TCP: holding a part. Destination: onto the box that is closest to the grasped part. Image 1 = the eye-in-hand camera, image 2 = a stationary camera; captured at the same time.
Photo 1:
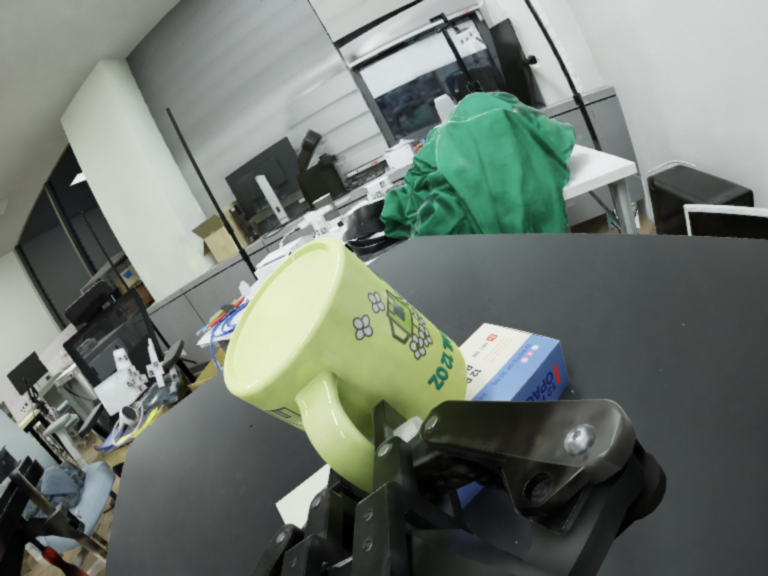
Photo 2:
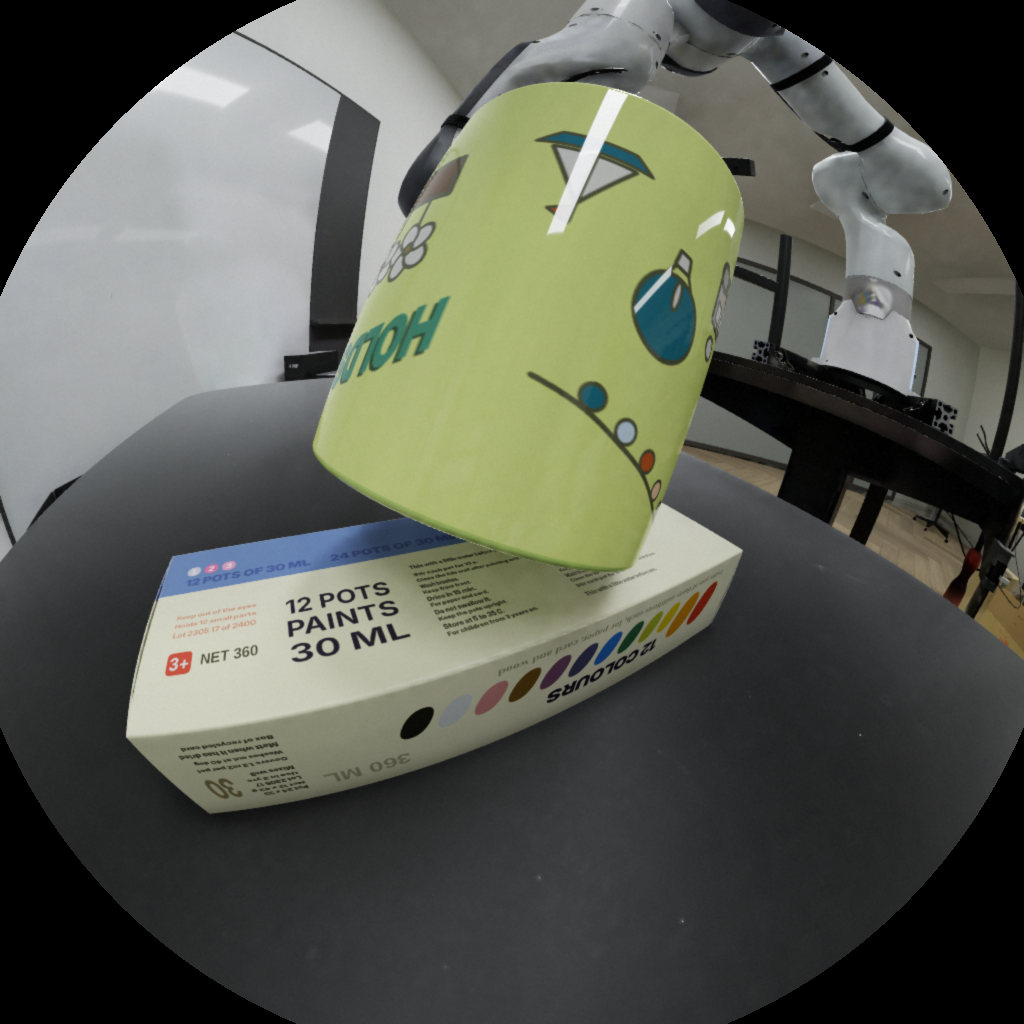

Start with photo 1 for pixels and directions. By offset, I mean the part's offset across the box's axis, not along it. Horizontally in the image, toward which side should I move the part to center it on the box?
The left.
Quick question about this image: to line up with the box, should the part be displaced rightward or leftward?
It should be displaced leftward.
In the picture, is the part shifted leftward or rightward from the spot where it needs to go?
It's shifted rightward.
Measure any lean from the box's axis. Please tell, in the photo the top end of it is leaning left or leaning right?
left
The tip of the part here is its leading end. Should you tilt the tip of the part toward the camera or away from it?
toward
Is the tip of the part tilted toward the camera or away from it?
away
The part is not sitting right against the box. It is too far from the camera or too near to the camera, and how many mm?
Too far from the camera, by 6.2 mm.
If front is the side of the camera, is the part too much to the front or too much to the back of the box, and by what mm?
Too much to the back, 6.2 mm.
